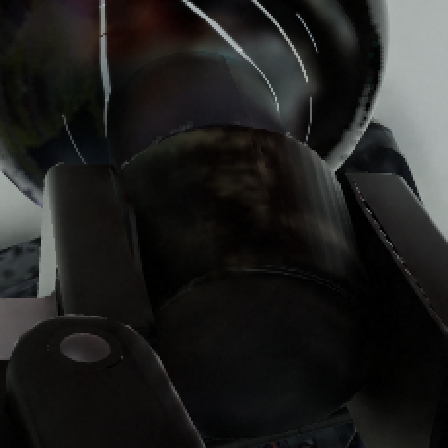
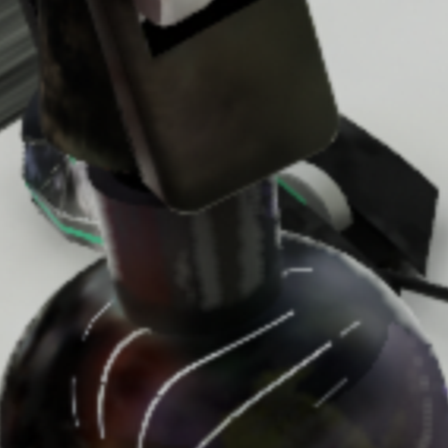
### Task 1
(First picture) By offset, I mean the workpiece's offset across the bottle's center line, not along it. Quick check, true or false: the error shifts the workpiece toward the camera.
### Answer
True

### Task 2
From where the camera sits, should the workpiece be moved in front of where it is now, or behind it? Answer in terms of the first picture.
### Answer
behind

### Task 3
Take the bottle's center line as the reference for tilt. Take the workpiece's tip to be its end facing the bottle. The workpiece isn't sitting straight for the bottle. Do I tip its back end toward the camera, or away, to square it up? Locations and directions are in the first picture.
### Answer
Toward

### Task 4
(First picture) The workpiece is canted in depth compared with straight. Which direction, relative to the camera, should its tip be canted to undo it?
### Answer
Away from the camera

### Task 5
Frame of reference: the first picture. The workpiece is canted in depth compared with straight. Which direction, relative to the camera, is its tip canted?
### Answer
Toward the camera

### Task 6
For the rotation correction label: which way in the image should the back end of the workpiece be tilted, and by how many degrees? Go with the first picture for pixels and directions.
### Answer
Right, 2°
